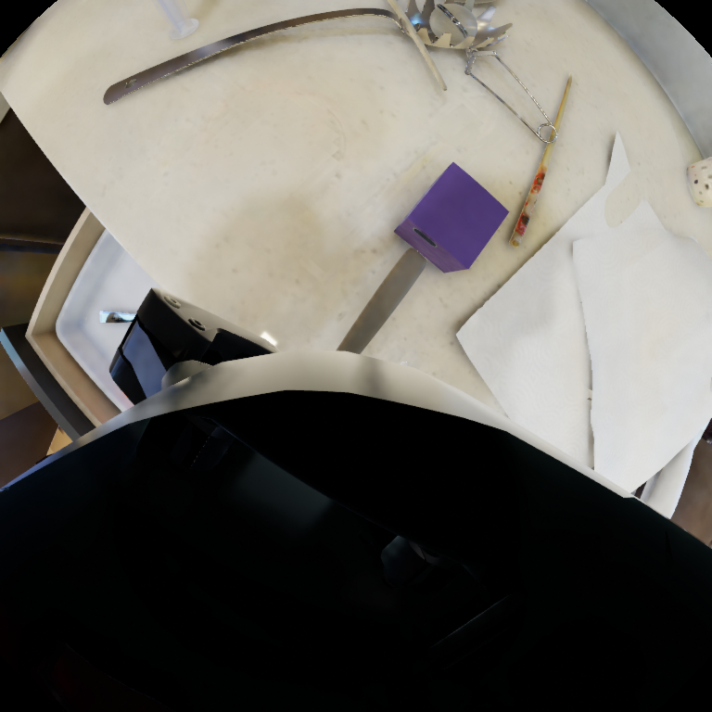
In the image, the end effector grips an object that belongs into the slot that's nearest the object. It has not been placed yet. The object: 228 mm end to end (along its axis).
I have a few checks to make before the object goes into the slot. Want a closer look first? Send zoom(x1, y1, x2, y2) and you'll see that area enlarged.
zoom(340, 210, 470, 340)
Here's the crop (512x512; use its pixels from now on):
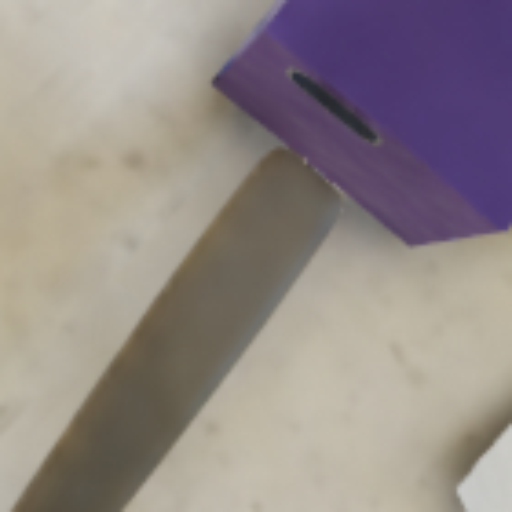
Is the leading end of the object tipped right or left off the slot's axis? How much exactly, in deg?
Left, 1 degree
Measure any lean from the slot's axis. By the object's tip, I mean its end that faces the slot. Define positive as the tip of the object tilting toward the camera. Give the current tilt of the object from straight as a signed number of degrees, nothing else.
-11
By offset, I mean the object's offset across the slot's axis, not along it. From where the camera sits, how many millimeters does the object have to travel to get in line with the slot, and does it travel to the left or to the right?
3.2 mm, to the left
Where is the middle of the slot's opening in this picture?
[334, 106]
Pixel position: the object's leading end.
[312, 170]
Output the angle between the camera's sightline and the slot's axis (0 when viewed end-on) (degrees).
72 degrees
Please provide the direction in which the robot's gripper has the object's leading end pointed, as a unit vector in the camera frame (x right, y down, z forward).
[0.58, -0.81, 0.09]
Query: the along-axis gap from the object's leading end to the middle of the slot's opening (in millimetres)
10.0 mm
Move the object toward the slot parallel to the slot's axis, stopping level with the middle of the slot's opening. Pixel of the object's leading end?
[351, 119]
